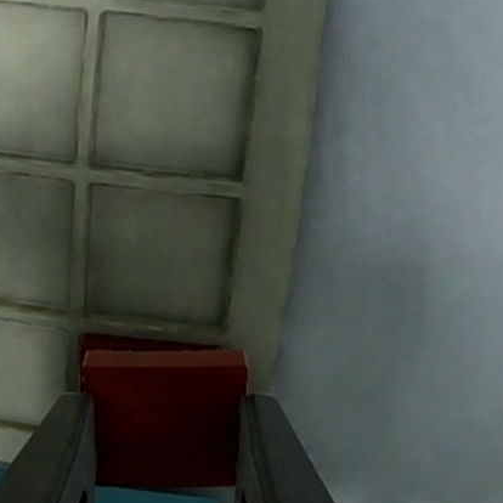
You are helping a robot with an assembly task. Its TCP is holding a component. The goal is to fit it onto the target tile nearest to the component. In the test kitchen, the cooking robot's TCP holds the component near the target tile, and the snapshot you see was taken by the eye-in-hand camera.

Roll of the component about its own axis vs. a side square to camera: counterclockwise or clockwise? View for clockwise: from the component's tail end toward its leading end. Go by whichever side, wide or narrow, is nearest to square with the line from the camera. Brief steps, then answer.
Across its leading end, its midline runs from [91, 412] to [242, 411]
Square to the camera, that would run from [90, 410] to [242, 414]
So it's rolled about 2° counterclockwise
Final answer: Counterclockwise
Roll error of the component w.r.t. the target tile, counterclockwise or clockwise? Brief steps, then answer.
Across its leading end, its midline runs from [91, 412] to [242, 411]
Matched to the target tile, that would run from [90, 407] to [242, 417]
So it's rolled about 5° counterclockwise
Final answer: Counterclockwise
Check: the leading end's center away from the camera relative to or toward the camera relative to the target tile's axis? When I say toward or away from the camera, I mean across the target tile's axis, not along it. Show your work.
Leading end at [166, 413], target tile at [146, 405]
Gap along the axis ≈ 11.8 mm
Pushed straight on, it lands at [167, 376]
Its miss has a component of 30.1 px toward the camera
Scale that way ≈ 4.3 px/mm
Offset = 30.1 / 4.3 = 7.0 mm
Final answer: Toward
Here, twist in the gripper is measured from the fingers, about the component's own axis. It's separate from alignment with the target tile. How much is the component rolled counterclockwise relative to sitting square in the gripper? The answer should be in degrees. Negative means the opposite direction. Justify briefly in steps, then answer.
Across its leading end, its midline runs from [91, 412] to [242, 411]
Square in the fingers, that would run from [90, 410] to [242, 414]
So it's rolled about 2° counterclockwise
Final answer: +2
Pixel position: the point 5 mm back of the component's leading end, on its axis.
[166, 430]
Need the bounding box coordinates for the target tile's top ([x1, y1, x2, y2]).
[78, 342, 221, 458]
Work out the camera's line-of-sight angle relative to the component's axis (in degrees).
35°
